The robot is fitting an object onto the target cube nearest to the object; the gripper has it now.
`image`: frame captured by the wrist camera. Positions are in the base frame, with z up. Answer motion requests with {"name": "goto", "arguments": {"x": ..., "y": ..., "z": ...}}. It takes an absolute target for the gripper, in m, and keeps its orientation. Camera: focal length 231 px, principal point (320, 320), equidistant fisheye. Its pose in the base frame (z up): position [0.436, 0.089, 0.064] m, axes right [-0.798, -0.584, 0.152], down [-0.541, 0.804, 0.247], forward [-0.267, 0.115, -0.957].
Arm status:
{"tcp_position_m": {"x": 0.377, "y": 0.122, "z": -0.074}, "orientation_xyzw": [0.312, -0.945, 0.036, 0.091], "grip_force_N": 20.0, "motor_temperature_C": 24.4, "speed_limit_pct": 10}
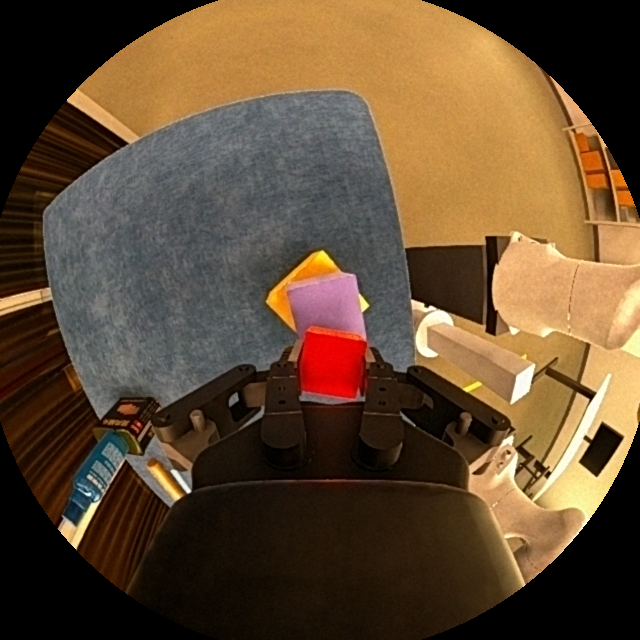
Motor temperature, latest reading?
24.4 C
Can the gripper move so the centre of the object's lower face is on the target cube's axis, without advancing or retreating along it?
{"name": "goto", "arguments": {"x": 0.392, "y": 0.102, "z": -0.074}}
